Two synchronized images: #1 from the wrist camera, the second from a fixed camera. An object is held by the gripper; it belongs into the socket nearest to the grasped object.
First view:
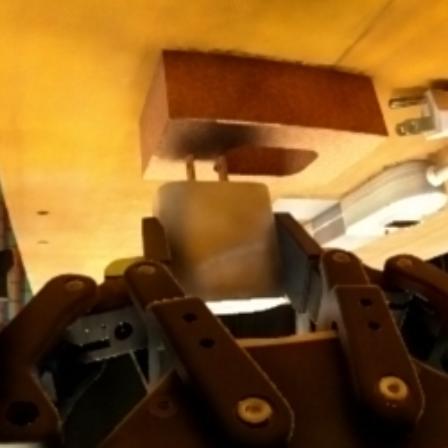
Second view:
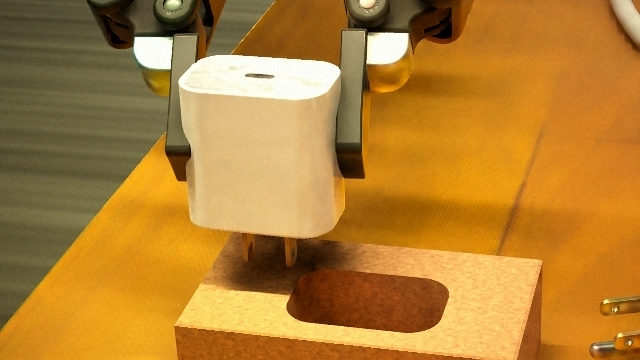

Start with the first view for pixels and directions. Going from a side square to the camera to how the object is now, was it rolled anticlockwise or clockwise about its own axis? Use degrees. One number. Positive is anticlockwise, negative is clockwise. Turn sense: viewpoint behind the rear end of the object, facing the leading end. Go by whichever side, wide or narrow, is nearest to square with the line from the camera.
-21
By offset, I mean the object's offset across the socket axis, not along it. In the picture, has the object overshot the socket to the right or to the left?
It has overshot to the left.
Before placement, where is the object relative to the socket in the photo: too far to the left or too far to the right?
It's too far to the left.
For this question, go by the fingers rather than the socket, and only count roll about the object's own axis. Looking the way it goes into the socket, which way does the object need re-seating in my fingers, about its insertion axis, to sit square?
Counterclockwise
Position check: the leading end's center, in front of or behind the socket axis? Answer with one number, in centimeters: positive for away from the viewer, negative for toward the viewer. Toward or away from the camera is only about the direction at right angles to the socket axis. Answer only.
-2.15
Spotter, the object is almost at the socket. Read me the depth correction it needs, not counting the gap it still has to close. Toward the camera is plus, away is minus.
-21.5 mm
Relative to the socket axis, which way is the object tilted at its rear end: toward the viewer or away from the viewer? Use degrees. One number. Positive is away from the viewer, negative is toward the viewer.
-1
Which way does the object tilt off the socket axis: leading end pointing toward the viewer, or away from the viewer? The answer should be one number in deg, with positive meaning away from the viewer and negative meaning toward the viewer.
1
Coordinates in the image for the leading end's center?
(204, 156)
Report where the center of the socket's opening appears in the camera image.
(266, 162)
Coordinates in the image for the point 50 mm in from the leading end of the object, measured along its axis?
(220, 286)
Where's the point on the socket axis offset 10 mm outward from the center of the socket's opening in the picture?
(269, 184)
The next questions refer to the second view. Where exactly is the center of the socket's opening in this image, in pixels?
(367, 299)
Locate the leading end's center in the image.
(270, 261)
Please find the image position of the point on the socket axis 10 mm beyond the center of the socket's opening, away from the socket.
(366, 269)
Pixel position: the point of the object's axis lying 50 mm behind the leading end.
(261, 101)
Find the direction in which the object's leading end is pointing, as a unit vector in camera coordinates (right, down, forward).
[0.04, 0.90, 0.44]
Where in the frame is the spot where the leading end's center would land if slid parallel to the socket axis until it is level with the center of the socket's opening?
(271, 271)
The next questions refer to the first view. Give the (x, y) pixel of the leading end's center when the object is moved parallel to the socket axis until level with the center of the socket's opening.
(203, 148)
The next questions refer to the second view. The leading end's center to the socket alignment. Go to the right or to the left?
Right
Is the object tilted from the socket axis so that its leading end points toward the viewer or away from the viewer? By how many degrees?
Toward, 2°
